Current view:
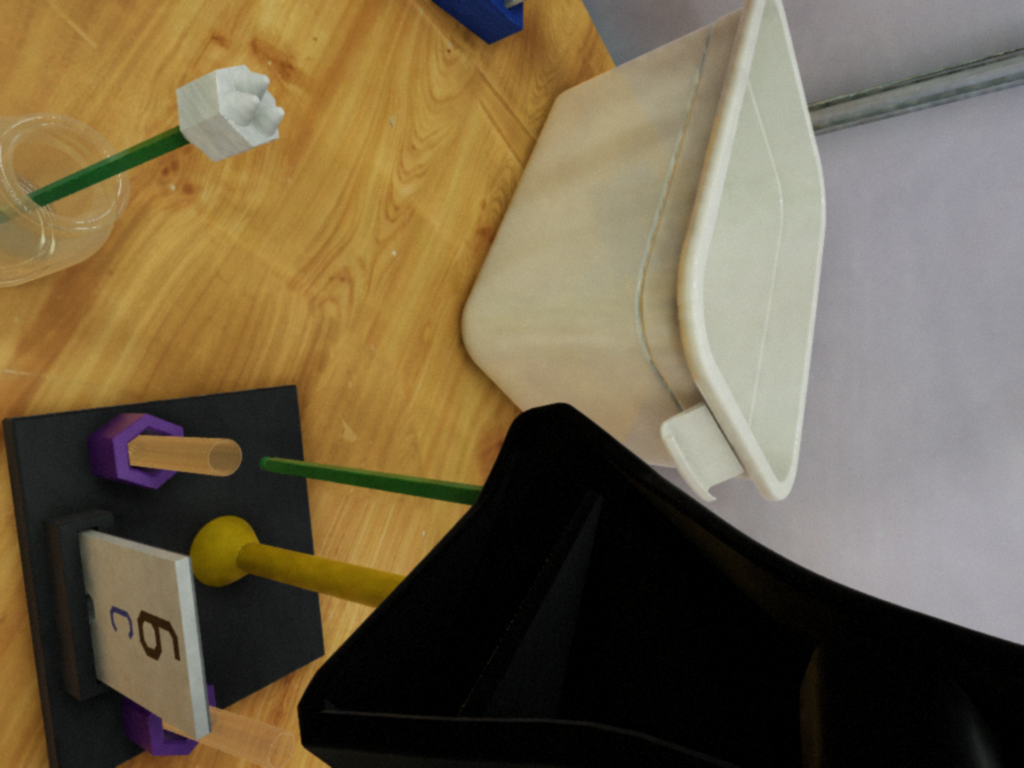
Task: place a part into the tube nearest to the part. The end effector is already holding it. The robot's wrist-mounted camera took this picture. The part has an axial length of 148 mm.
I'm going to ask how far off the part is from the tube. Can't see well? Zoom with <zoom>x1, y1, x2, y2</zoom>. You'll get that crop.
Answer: <zoom>170, 370, 330, 530</zoom>
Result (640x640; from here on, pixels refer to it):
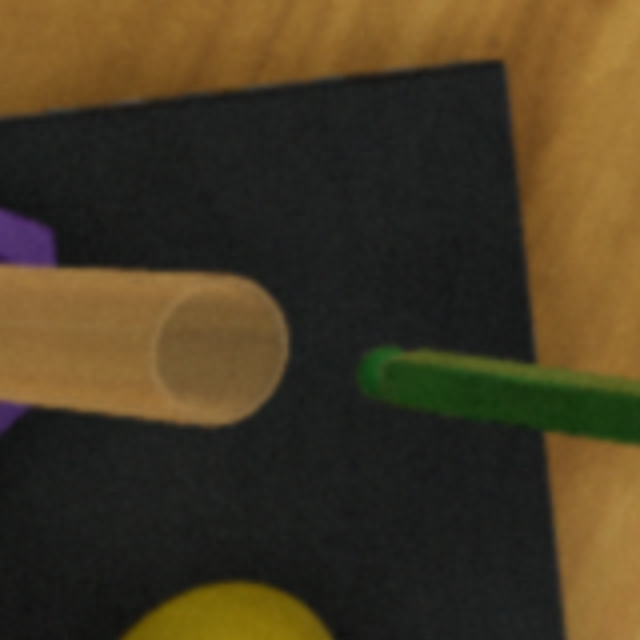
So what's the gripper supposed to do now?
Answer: Tilt the part's tail end 3 degrees away from the viewer, pivoting on its leading end. Move the part 10.0 mm toward the viewer. Then guide it straight in.
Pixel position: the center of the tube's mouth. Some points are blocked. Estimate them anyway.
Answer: (218, 349)
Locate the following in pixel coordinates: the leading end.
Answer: (372, 371)
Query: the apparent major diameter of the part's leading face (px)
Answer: 52 px
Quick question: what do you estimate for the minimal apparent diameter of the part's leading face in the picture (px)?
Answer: 46 px
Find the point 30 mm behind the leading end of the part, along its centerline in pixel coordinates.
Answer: (568, 401)
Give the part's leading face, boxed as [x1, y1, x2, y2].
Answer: [348, 346, 395, 396]
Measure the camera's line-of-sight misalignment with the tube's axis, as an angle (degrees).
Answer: 29 degrees
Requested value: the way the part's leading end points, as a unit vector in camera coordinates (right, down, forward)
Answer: [-0.76, 0.00, 0.65]
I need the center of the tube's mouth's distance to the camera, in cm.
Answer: 23.4 cm
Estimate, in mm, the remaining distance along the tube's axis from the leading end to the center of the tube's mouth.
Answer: 7.0 mm
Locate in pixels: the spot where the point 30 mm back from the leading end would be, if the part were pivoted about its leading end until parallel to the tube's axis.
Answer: (588, 390)
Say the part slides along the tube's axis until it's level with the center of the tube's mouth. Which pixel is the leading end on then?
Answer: (326, 367)
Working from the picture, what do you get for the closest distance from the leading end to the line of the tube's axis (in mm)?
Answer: 10.0 mm
